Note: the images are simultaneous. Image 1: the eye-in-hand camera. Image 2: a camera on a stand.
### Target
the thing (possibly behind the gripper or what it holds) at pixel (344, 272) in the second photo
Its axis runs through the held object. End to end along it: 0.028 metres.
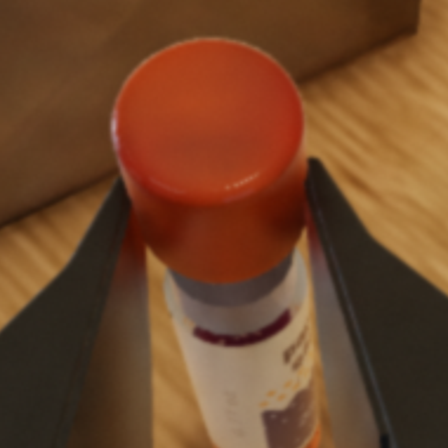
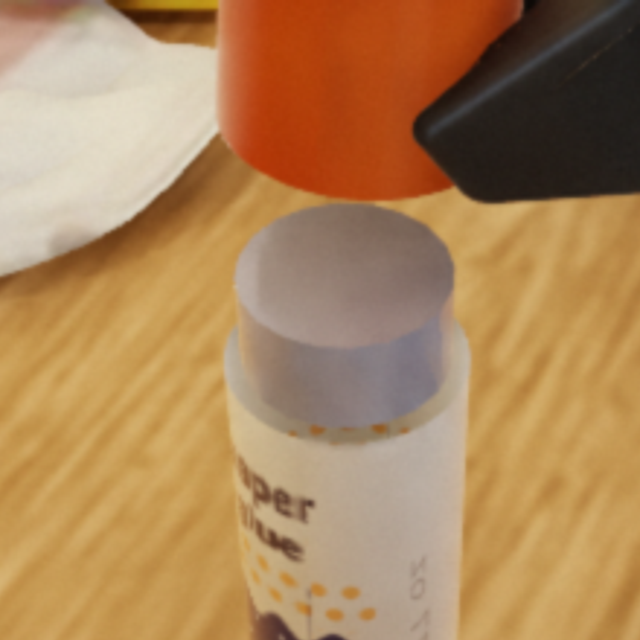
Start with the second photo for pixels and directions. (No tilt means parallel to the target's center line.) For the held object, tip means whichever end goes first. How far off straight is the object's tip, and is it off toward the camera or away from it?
3°, toward the camera

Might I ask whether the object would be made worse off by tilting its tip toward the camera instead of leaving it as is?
Yes

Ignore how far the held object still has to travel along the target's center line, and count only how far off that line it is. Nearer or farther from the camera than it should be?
farther

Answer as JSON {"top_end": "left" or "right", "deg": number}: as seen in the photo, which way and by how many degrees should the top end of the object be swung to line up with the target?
{"top_end": "left", "deg": 5}

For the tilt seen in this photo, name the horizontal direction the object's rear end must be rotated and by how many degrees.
Left, 5°

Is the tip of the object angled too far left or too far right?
Too far left

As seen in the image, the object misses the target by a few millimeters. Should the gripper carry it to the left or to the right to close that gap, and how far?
To the left, 2 mm

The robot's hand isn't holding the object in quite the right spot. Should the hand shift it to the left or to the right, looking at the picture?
It should shift it to the left.
